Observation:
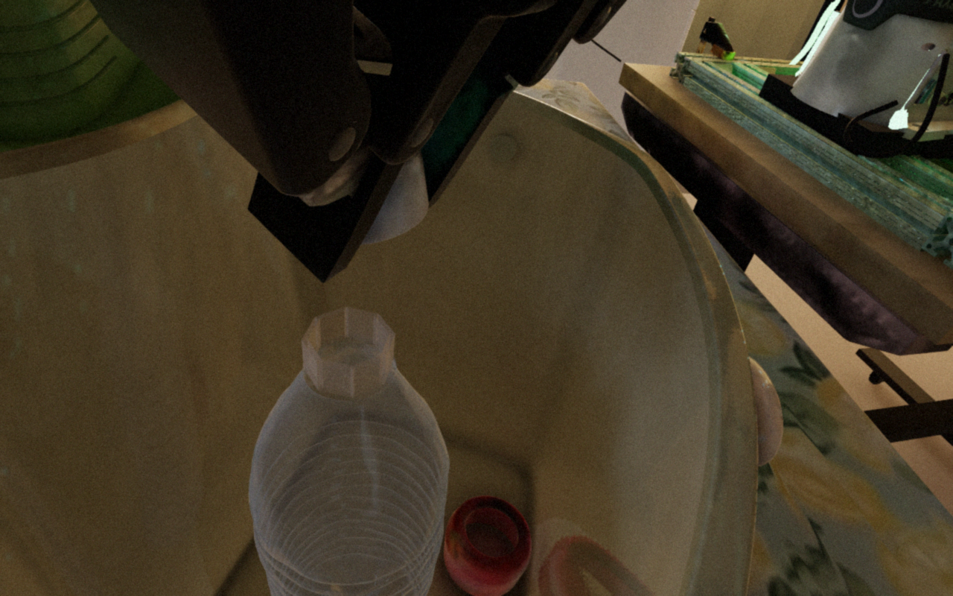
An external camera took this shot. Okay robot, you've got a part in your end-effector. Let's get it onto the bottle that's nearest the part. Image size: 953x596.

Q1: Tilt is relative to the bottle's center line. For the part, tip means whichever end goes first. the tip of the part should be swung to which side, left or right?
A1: left

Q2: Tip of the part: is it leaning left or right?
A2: Right.

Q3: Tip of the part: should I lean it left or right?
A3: Left.

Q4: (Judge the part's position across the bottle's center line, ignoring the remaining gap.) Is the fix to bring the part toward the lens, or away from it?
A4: Toward the lens, 0.8 mm.

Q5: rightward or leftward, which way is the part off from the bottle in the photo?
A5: rightward

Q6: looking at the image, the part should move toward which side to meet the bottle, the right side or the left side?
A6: the left side

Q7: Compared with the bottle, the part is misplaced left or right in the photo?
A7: Right

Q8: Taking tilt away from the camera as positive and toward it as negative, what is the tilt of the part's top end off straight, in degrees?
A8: +6°

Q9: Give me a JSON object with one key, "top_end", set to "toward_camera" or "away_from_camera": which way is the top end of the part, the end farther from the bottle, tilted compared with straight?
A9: {"top_end": "away_from_camera"}

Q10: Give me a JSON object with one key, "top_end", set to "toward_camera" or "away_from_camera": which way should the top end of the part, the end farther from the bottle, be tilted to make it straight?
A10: {"top_end": "toward_camera"}
